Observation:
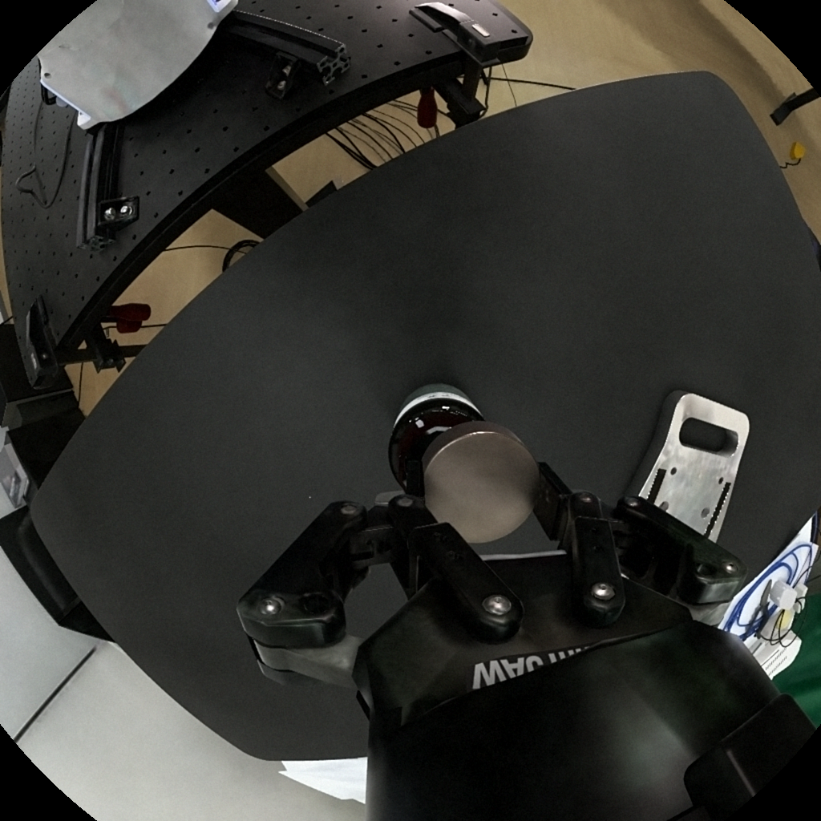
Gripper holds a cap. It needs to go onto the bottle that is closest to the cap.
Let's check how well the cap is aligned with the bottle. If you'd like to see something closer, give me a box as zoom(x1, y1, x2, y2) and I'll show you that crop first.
zoom(340, 330, 610, 600)
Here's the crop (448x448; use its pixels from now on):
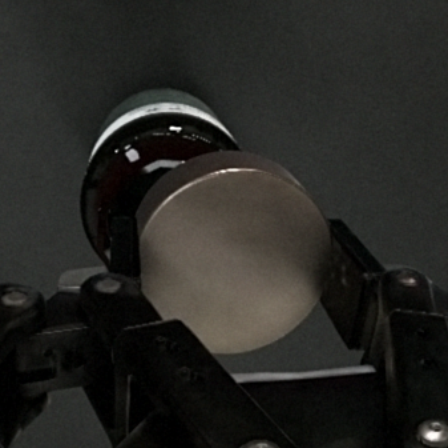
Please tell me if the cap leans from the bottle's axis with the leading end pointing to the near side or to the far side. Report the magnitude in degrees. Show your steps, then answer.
If it were straight, the cap would be seen about 23° from end-on
It's seen about 26° from end-on
Its rear end leans 26 - 23 = 3° to the far side, so its leading end points to the near side
=> 3° to the near side
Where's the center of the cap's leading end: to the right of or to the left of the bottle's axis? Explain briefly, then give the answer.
Leading end at (224, 241), bottle at (174, 235)
Gap along the axis ≈ 11.1 mm
Pushed straight on, it lands at (219, 228)
Its miss has a component of 45.4 px right
Scale that way ≈ 3.27 px/mm
Offset = 45.4 / 3.27 = 13.9 mm
=> Right
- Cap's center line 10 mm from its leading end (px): (230, 256)
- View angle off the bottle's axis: 21°
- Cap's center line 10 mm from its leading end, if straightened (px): (228, 255)
